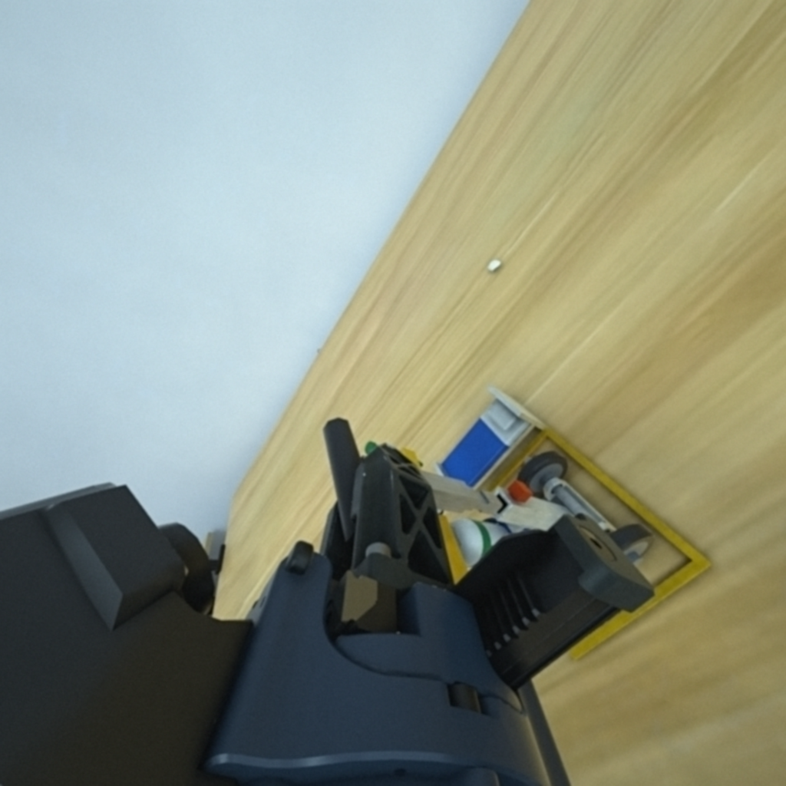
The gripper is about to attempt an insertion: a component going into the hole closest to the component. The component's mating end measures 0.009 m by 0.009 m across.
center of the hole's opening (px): (497,503)
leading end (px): (496,504)
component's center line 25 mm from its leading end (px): (469,498)
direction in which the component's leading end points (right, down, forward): [0.78, 0.33, 0.52]
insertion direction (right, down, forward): [0.78, 0.35, 0.52]
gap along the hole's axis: 13.1 mm
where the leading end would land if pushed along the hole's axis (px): (508,507)
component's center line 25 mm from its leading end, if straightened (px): (469,497)
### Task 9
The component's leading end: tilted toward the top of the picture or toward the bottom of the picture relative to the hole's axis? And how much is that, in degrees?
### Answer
1° up
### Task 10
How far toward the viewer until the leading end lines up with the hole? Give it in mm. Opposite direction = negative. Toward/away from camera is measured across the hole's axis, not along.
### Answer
-8.1
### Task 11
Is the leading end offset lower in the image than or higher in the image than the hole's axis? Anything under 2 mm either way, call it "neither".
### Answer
neither
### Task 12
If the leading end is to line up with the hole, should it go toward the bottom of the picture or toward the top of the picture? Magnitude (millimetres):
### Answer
0.9 mm up
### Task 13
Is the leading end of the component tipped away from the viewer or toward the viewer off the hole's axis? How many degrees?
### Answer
0°
